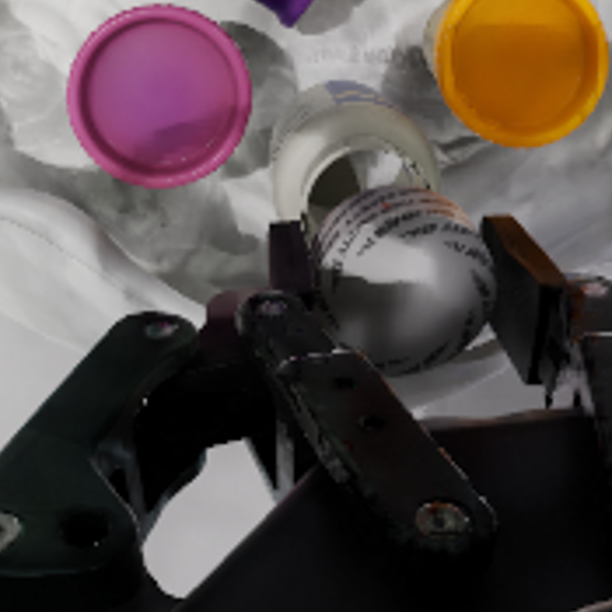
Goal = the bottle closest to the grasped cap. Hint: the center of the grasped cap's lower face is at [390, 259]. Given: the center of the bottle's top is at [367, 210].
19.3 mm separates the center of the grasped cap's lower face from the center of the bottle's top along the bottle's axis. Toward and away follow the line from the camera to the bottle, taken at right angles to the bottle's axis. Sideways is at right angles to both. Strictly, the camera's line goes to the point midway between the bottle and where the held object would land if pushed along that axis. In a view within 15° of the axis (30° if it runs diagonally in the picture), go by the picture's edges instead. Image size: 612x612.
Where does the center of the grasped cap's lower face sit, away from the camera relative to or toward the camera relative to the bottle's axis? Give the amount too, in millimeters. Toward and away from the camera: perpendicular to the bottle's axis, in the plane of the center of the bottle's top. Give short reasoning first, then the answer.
Leading end at [390, 259], bottle at [367, 210]
Gap along the axis ≈ 19.3 mm
Pushed straight on, it lands at [378, 233]
Its miss has a component of 25.9 px away from the camera
Scale that way ≈ 3.87 px/mm
Offset = 25.9 / 3.87 = 6.7 mm
Answer: 6.7 mm away
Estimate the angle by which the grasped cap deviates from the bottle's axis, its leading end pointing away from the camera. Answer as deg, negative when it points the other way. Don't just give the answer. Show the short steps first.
If it were straight, the grasped cap would be seen about 21° from end-on
It's seen about 31° from end-on
Its rear end leans 31 - 21 = 10° away from the camera, so its leading end points toward the camera
Answer: -10
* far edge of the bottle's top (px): [394, 267]
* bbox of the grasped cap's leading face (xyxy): [308, 183, 470, 328]
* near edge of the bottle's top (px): [339, 150]
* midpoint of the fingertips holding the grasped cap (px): [390, 255]
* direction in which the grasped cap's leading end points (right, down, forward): [-0.03, -0.45, 0.89]
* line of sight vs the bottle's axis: 17°
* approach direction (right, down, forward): [0.00, -0.30, 0.95]
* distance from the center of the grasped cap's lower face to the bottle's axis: 6.7 mm
